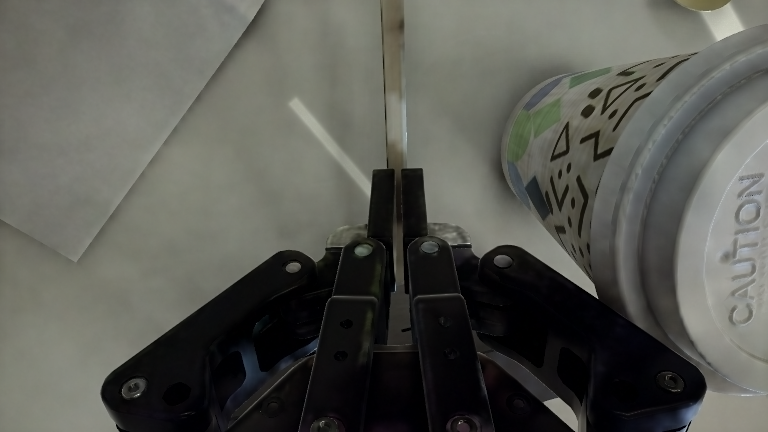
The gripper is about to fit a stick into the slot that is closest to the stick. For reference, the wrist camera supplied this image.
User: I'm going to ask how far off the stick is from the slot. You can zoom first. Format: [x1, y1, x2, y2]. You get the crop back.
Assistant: [320, 200, 470, 350]
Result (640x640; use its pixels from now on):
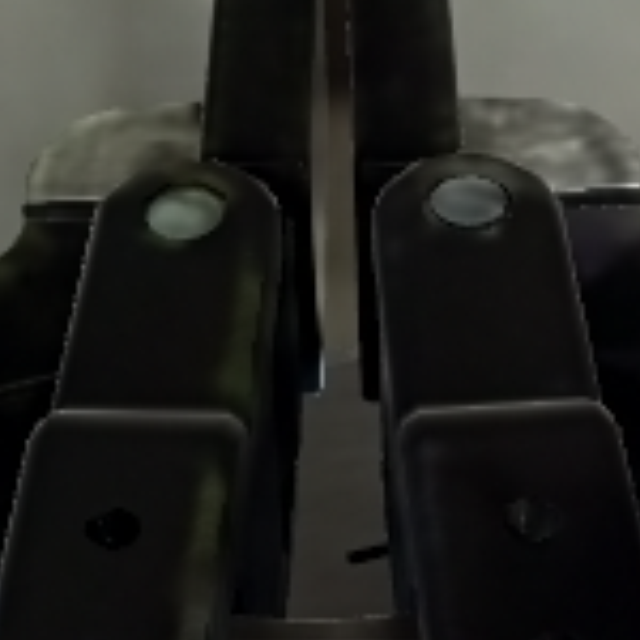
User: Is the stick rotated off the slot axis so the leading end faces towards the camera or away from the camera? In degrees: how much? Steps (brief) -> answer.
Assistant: If it were straight, the stick would be seen about 67° from end-on
It's seen about 61° from end-on
Its rear end leans 67 - 61 = 6° towards the camera, so its leading end points away from the camera
Answer: 6° away
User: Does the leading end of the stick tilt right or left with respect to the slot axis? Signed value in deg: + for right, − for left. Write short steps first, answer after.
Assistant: Leading end at [344, 345]
20 mm back along its center line: [337, 122]
If it were straight, that would be at [299, 118]
The difference has a component of 36.6 px right
At about 12.58 px/mm, that's 36.6 / 12.58 = 2.9 mm
Its rear end leans asin(2.9 / 20) = 8° that way, so its leading end points left
Answer: -8
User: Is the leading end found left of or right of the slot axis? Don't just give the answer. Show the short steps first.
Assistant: Leading end at [344, 345], slot at [392, 548]
Gap along the axis ≈ 17.9 mm
Pushed straight in, it lands at [382, 538]
Its miss has a component of 8.4 px left
Scale that way ≈ 11.97 px/mm
Offset = 8.4 / 11.97 = 0.7 mm
Answer: left
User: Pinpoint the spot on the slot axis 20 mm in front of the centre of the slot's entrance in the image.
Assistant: [349, 329]
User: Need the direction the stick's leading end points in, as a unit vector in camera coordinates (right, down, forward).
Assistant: [0.04, 0.92, 0.39]
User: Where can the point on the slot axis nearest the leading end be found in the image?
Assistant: [354, 353]
